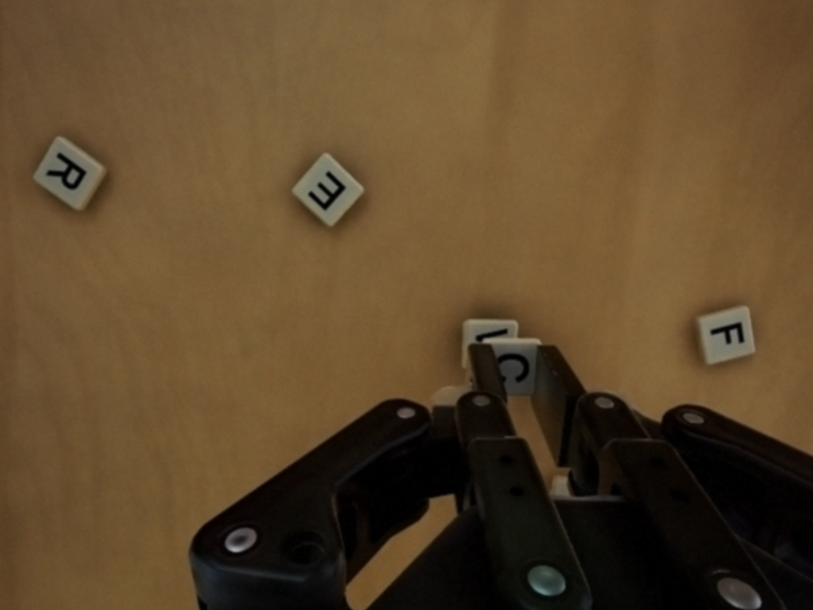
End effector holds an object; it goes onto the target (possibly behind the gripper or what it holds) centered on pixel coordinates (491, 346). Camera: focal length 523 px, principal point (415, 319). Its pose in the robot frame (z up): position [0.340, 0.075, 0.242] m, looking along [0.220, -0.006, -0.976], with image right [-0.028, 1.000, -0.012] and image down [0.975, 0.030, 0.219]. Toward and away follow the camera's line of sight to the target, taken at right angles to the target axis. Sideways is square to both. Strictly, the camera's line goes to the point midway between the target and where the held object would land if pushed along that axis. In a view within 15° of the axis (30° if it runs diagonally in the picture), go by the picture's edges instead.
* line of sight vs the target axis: 17.3°
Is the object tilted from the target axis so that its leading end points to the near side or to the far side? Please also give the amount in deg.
3.1° to the near side
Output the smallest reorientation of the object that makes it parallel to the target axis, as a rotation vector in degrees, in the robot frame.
[1, -3, 0]
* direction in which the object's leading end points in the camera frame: [0.00, -0.27, 0.96]
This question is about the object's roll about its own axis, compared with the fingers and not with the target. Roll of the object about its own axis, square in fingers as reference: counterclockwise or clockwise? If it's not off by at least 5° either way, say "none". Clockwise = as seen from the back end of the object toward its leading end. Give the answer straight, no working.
none
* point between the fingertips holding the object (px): (509, 370)
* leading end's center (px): (509, 364)
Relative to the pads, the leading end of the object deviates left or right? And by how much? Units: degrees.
0.2° left
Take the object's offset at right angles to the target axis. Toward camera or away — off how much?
1.8 mm away from the camera.
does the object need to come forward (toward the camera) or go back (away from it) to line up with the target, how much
forward, 1.8 mm
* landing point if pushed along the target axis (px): (499, 347)
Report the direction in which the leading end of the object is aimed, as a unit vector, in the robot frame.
[-0.06, -0.01, -1.00]
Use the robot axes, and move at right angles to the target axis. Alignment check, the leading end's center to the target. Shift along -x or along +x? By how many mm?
0.3 mm -x
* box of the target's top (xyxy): [464, 321, 518, 371]
